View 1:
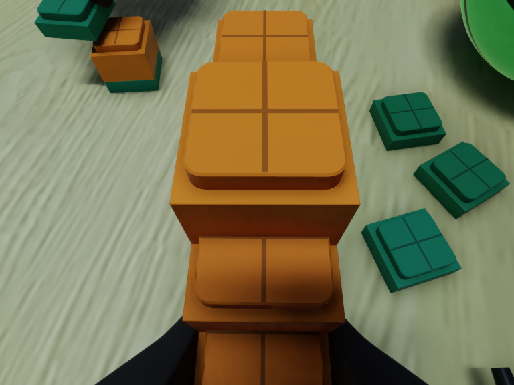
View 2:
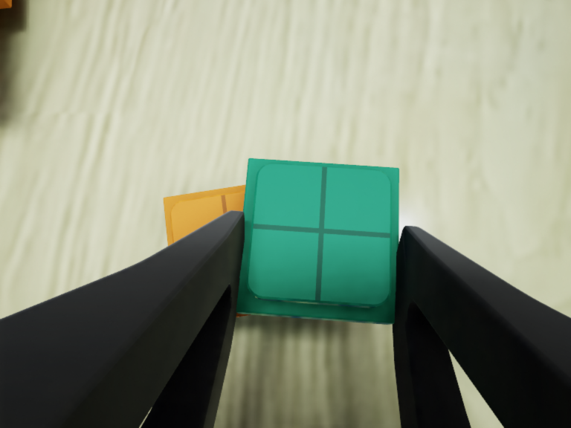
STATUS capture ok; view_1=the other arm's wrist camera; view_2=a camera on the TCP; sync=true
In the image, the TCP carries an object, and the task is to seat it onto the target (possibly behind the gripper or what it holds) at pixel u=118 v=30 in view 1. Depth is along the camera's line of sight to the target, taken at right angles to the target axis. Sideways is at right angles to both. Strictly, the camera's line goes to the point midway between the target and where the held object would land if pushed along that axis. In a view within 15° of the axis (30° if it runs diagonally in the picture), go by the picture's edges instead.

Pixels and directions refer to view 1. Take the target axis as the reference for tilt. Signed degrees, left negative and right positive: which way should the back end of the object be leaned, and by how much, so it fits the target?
+4°
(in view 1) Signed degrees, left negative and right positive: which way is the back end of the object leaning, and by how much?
-4°
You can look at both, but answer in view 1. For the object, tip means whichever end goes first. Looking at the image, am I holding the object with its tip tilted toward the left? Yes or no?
No
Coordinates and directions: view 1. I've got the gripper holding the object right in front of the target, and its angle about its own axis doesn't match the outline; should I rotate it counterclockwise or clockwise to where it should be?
Rotate it 13° counterclockwise.
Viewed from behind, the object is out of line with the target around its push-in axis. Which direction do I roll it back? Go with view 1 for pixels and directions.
Counterclockwise
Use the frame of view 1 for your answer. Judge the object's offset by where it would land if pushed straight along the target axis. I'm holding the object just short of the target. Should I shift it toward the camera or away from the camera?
I should shift it toward the camera.
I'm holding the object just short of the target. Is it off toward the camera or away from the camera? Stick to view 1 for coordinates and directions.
It's off away from the camera.
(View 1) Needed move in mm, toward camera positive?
11 mm
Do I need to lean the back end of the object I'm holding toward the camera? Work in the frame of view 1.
No.
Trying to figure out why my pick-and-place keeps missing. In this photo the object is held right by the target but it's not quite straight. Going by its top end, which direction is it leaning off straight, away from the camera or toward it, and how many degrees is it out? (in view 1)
Toward the camera, 3°
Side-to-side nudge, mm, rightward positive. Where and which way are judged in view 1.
17 mm
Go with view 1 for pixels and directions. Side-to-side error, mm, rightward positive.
-17 mm
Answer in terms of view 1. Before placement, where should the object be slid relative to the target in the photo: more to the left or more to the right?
It should be slid more to the right.
